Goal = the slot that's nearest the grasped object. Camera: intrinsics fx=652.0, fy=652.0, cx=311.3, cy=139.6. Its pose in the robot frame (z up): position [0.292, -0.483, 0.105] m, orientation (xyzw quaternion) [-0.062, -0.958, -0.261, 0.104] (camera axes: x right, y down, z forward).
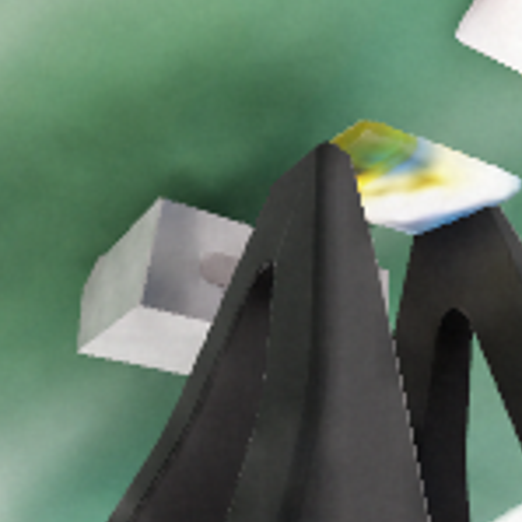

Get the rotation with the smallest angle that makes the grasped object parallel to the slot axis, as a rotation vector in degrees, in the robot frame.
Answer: [4, -4, -2]
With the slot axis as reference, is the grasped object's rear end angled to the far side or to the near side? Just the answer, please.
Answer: near side
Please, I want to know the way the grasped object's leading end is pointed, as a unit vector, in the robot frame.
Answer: [0.40, 0.69, -0.60]
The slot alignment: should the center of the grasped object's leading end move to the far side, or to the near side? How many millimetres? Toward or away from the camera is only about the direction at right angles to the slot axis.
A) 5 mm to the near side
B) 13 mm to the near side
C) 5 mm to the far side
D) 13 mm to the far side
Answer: A
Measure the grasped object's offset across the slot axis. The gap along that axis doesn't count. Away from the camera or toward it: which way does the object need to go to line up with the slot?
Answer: toward
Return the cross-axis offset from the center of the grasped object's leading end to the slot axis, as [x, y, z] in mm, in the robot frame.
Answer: [2.5, 2.0, 5.0]
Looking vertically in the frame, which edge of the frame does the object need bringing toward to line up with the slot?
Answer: The bottom edge
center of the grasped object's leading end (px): (350, 207)
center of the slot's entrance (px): (272, 284)
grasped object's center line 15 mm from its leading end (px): (414, 173)
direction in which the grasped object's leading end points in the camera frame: [-0.49, 0.37, 0.79]
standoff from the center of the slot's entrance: 20 mm
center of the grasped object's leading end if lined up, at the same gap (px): (343, 243)
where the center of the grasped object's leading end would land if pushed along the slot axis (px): (281, 252)
